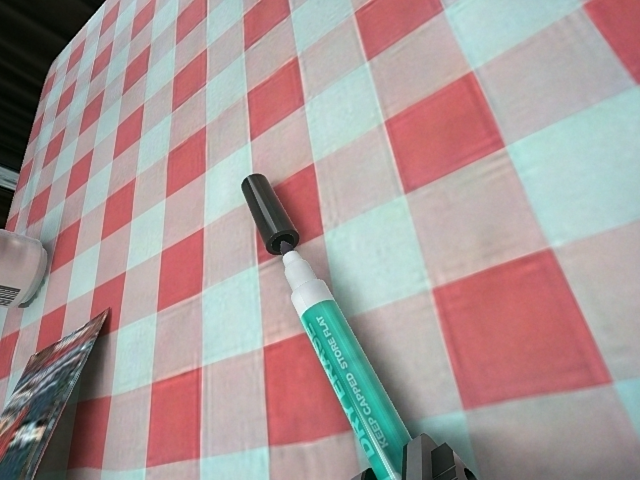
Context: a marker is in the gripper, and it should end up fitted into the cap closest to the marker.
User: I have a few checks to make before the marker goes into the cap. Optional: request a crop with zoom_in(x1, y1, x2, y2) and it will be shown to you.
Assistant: zoom_in(230, 170, 360, 300)
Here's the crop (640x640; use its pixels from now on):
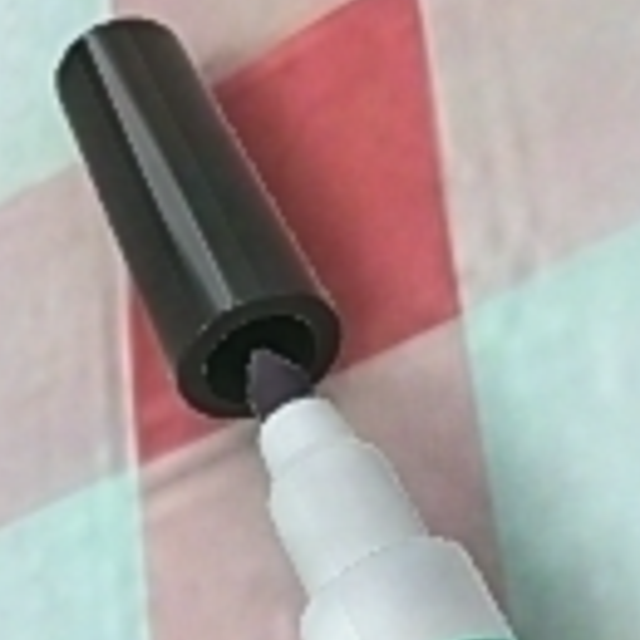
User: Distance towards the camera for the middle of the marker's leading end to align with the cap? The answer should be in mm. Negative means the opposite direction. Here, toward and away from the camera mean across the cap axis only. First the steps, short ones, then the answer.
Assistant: Leading end at [259, 352], cap at [261, 360]
Gap along the axis ≈ 7.2 mm
Pushed straight in, it lands at [231, 296]
Its miss has a component of 70.3 px towards the camera
Scale that way ≈ 7.17 px/mm
Offset = 70.3 / 7.17 = 9.8 mm
Answer: -9.8
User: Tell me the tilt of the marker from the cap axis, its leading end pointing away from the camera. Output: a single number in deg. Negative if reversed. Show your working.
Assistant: If it were straight, the marker would be seen about 51° from end-on
It's seen about 55° from end-on
Its back end leans 55 - 51 = 4° away from the camera, so its leading end points towards the camera
Answer: -4
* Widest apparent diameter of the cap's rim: 119 px
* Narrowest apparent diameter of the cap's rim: 75 px
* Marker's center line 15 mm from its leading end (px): [327, 485]
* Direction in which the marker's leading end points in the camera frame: [-0.43, -0.72, 0.54]
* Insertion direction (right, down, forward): [-0.39, -0.69, 0.60]
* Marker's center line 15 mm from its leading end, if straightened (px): [321, 480]
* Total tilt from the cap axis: 4 deg
